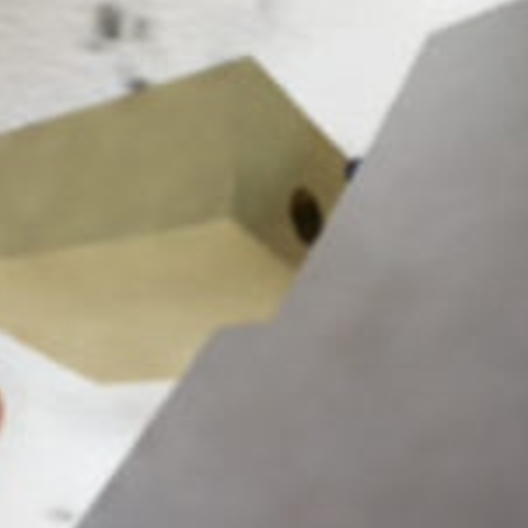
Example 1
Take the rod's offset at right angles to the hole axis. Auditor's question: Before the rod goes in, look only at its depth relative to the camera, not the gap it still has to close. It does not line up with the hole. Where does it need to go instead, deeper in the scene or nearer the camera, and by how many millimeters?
Nearer the camera, 2.2 mm
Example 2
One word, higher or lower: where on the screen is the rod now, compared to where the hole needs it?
higher
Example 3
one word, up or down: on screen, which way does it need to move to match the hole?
down
